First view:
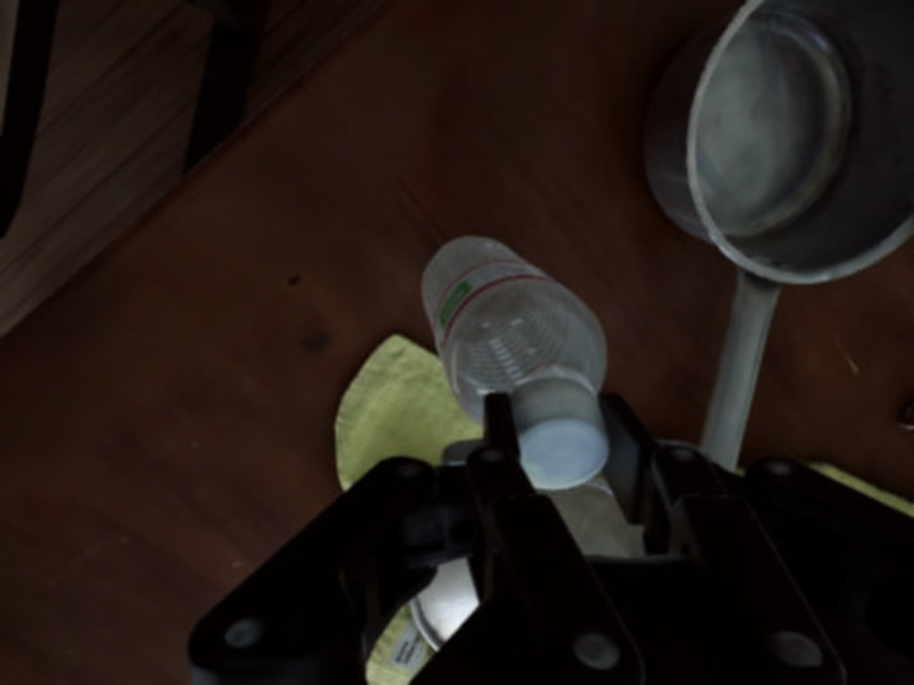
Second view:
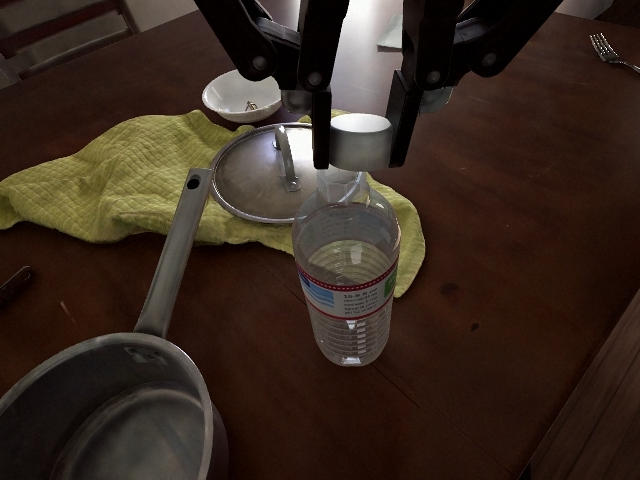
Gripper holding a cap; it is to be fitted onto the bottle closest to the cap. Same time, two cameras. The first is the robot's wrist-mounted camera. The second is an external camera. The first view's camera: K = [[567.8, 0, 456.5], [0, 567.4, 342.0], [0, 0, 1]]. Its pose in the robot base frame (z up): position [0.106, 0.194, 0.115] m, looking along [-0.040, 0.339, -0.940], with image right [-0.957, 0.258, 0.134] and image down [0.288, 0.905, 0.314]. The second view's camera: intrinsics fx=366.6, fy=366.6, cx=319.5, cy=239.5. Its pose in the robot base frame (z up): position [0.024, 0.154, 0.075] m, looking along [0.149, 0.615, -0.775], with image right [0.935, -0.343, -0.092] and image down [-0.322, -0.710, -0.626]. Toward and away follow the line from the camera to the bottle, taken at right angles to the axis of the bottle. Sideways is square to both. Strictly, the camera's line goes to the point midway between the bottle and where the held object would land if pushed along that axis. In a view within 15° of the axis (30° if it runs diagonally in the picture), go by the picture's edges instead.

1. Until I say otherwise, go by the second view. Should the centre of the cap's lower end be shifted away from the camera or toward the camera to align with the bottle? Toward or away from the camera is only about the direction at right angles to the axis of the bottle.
away
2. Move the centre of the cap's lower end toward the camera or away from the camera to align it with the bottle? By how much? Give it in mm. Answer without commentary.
2.8 mm away
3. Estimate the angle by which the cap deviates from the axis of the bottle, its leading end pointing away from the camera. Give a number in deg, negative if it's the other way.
-16
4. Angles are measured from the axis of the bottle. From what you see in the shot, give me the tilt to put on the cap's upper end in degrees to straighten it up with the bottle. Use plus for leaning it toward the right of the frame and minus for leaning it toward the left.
-5°
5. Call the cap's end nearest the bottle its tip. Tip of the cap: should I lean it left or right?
Right.
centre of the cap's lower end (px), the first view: (548, 415)
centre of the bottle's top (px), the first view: (564, 413)
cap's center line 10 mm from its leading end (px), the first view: (554, 438)
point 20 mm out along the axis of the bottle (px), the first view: (586, 443)
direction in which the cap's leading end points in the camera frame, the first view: [-0.02, -0.56, 0.83]
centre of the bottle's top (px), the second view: (341, 169)
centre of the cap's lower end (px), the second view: (358, 158)
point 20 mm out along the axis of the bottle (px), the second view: (339, 134)
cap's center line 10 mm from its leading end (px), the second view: (359, 137)
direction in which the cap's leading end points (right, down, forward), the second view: [0.00, 0.82, 0.57]
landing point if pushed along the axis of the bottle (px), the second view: (358, 172)
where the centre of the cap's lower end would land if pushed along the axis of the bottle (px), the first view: (541, 404)
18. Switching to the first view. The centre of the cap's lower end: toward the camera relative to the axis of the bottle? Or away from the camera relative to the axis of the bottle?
toward
